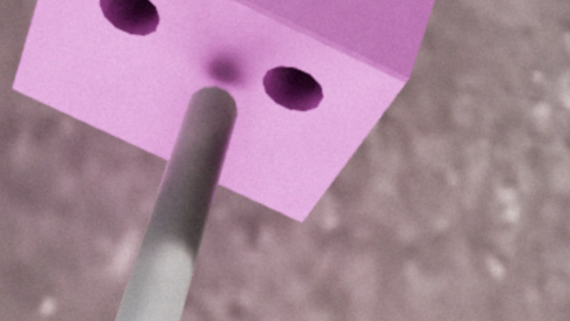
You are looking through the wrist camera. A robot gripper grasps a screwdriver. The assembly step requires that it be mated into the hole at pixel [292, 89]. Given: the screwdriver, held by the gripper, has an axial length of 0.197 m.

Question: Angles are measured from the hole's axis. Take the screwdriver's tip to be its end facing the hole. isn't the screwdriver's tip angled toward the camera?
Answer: no
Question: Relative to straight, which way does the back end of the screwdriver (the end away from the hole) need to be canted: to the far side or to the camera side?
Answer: Far side
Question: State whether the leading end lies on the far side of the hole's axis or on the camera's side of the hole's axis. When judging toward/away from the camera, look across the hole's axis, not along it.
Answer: Far side
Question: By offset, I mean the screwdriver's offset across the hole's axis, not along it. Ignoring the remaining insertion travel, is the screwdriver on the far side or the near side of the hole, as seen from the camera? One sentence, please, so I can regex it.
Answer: It is on the far side.
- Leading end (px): (215, 98)
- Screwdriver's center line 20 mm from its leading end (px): (173, 237)
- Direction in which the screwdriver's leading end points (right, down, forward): [0.18, -0.72, 0.67]
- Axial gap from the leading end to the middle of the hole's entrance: 3.3 mm
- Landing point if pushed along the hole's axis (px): (225, 75)
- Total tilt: 12°
